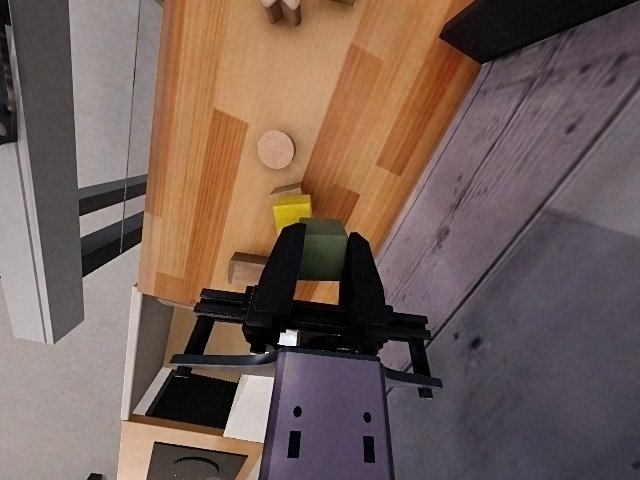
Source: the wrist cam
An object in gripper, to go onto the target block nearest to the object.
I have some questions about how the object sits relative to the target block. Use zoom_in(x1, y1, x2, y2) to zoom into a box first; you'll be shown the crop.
zoom_in(230, 150, 360, 280)
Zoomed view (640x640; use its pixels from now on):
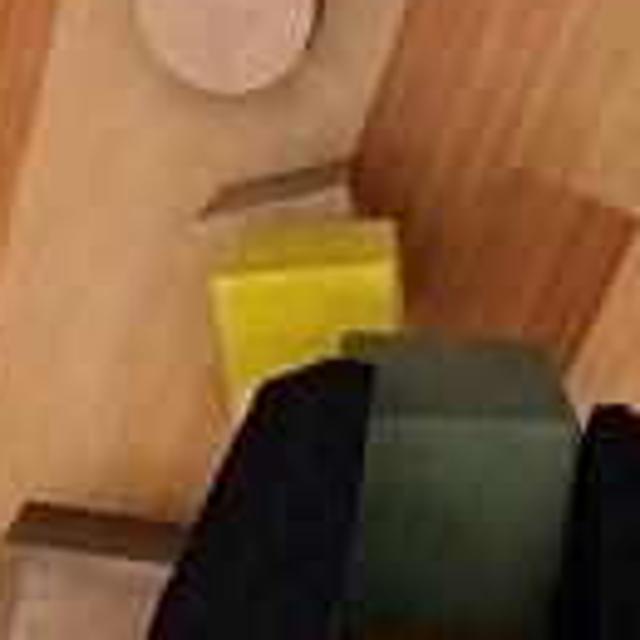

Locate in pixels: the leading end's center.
[439, 435]

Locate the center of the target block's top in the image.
[313, 357]

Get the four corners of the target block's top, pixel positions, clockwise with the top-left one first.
[209, 277], [395, 261], [411, 432], [238, 447]

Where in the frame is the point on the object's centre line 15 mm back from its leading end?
[442, 487]

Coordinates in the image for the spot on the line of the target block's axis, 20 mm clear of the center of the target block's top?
[303, 408]

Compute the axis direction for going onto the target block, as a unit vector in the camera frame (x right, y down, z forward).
[-0.04, -0.42, 0.91]

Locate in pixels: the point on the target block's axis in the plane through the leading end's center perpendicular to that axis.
[296, 440]

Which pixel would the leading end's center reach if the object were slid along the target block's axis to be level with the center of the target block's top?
[432, 353]

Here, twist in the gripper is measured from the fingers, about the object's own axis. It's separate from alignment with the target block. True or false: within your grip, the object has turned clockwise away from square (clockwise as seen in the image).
False

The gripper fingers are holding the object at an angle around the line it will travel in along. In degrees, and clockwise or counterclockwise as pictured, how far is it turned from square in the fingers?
7 degrees, counterclockwise

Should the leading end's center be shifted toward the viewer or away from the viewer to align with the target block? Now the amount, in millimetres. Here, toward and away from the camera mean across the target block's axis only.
2.0 mm away

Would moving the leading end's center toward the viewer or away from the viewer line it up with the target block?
Away

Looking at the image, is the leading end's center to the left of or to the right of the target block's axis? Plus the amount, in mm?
18.4 mm right

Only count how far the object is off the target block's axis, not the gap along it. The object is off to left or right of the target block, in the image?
Right

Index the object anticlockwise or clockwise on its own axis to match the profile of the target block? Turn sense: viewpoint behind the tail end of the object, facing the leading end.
Anticlockwise

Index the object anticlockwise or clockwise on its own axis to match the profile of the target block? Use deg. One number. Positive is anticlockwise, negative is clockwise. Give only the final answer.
8
